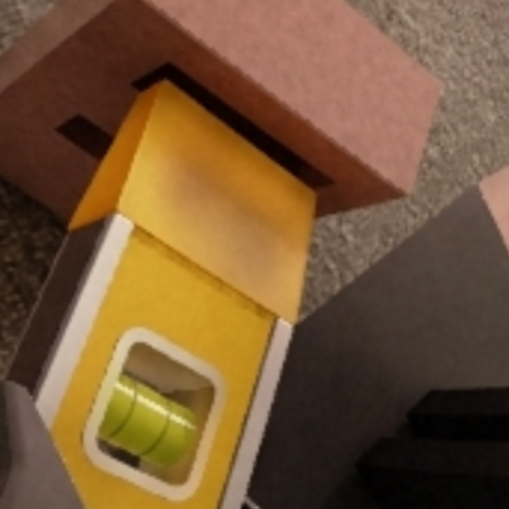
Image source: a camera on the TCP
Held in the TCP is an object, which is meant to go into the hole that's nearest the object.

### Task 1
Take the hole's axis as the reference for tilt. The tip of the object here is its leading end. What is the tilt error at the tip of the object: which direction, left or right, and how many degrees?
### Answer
Left, 3°
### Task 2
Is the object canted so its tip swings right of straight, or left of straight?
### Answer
Left
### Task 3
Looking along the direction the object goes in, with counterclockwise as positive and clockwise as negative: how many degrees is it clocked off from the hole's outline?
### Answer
-3°
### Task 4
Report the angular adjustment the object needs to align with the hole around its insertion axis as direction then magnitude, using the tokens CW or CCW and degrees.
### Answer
CCW 3
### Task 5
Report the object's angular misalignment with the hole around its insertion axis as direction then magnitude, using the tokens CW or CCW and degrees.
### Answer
CW 3
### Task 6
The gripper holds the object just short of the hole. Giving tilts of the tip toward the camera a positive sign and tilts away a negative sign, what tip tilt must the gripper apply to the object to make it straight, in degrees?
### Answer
+7°
